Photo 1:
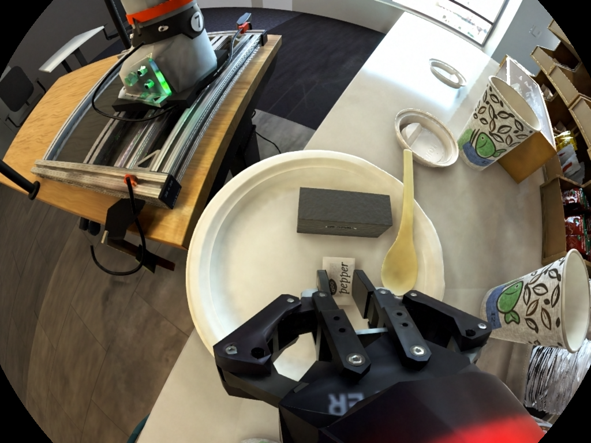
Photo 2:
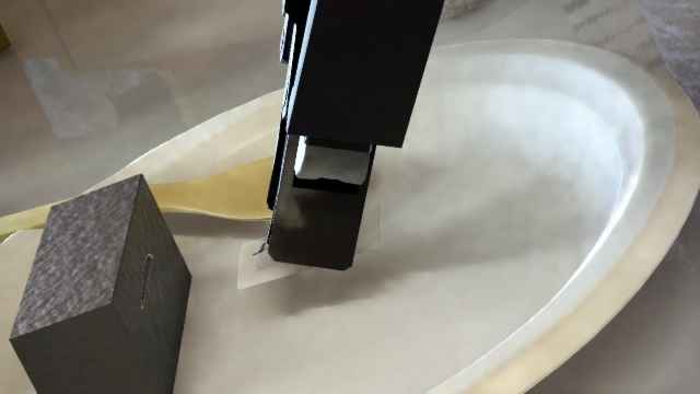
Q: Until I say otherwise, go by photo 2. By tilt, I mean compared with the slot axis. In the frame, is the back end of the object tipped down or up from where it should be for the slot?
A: down
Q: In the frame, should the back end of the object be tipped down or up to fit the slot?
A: up
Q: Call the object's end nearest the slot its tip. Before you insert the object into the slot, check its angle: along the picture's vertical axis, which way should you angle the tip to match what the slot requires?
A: Down
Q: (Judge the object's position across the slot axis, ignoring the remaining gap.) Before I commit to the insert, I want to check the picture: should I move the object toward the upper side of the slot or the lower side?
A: Move it toward the upper side in the picture.
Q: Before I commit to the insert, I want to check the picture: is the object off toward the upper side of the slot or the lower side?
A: It's off toward the lower side in the picture.
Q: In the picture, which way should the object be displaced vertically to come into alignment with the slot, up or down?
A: Up
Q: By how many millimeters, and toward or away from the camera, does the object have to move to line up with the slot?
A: 4 mm toward the camera.
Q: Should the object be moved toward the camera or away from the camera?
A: toward the camera
